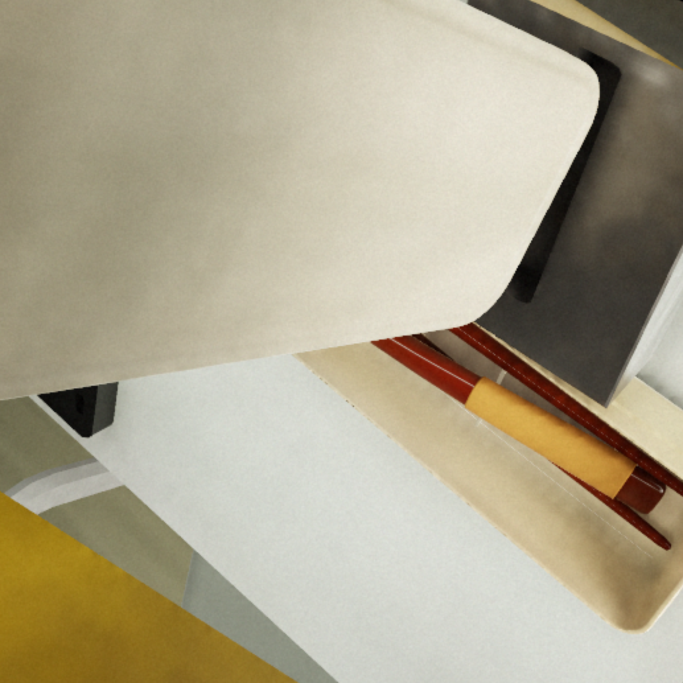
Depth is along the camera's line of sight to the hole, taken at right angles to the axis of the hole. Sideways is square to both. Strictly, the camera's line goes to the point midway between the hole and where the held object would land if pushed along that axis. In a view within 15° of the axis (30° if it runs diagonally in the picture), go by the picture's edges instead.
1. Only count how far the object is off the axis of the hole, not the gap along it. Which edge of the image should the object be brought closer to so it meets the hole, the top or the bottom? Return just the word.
top
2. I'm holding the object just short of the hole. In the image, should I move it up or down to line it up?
up
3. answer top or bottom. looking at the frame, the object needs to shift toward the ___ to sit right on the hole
top
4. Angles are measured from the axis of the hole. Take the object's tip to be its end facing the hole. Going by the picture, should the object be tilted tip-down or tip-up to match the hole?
tip-up
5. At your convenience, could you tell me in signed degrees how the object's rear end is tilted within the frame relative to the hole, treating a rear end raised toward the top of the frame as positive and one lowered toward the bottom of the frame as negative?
+15°
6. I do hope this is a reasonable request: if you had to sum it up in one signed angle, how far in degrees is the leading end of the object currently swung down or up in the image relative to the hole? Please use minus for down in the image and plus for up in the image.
-15°
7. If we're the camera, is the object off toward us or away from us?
toward us
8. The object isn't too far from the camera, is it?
No, it isn't.
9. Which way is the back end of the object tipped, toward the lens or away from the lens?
Toward the lens
